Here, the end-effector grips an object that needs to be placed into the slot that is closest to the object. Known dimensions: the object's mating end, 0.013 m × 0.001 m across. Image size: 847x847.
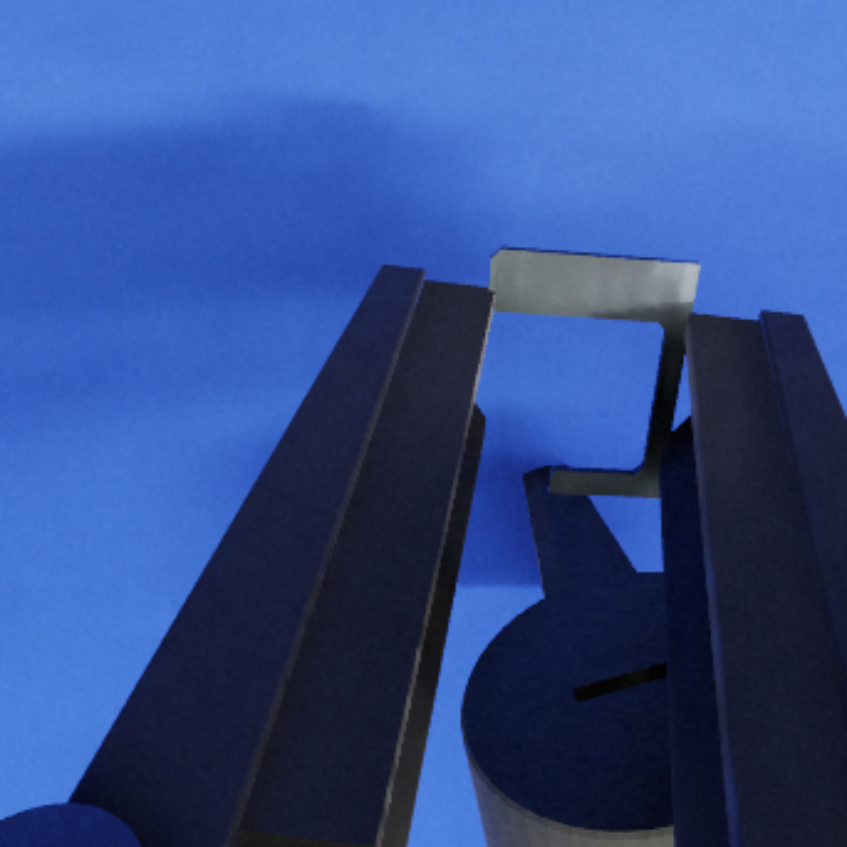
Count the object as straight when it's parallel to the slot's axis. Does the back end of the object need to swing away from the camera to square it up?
Yes
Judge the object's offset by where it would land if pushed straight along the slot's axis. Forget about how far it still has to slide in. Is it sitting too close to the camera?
No
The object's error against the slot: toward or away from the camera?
Away
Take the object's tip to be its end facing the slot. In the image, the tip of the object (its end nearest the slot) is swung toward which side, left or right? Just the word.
left
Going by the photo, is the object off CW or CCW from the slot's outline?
It's off 7° CW.
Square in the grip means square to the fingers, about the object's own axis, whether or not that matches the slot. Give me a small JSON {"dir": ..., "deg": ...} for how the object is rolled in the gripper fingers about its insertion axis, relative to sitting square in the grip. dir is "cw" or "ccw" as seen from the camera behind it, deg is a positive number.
{"dir": "ccw", "deg": 7}
